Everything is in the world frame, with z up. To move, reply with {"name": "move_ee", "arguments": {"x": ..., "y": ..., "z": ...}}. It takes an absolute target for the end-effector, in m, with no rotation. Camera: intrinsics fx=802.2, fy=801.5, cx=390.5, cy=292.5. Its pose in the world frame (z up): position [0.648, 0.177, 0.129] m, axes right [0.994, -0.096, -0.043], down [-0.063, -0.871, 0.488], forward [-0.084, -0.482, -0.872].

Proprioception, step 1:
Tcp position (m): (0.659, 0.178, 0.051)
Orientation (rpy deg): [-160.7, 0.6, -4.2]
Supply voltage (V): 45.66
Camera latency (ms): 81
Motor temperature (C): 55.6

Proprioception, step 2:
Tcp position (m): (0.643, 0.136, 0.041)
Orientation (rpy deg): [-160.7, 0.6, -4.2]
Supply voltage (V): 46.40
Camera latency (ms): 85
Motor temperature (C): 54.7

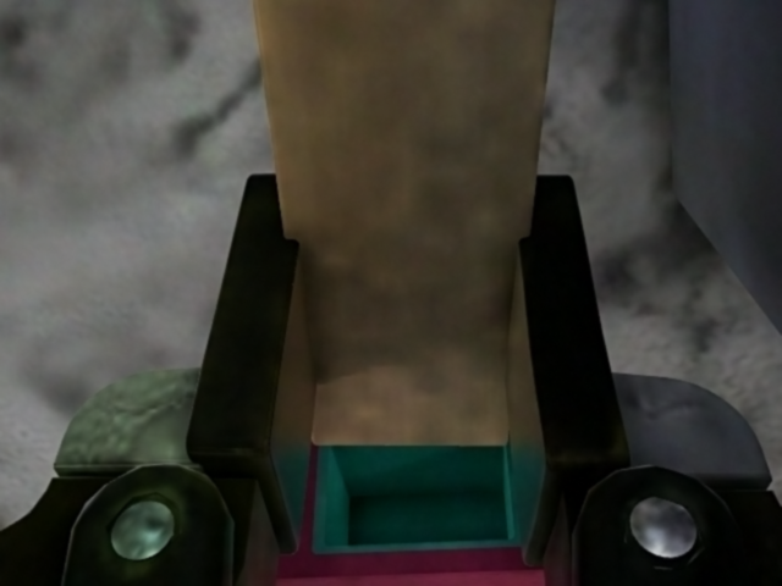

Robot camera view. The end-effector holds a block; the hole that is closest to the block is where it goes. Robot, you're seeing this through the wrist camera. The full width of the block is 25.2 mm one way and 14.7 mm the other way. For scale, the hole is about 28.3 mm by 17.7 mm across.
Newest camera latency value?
85 ms

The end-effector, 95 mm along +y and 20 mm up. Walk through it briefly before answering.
Now at (0.643, 0.136, 0.041)
Move by (0.000, 0.095, 0.020)
x: 0.643 + 0.000 = 0.643
y: 0.136 + 0.095 = 0.231
z: 0.041 + 0.020 = 0.061
Final answer: {"name": "move_ee", "arguments": {"x": 0.643, "y": 0.231, "z": 0.061}}

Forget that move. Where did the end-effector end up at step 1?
(0.659, 0.178, 0.051)

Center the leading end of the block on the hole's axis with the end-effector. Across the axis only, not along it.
{"name": "move_ee", "arguments": {"x": 0.642, "y": 0.135, "z": 0.043}}
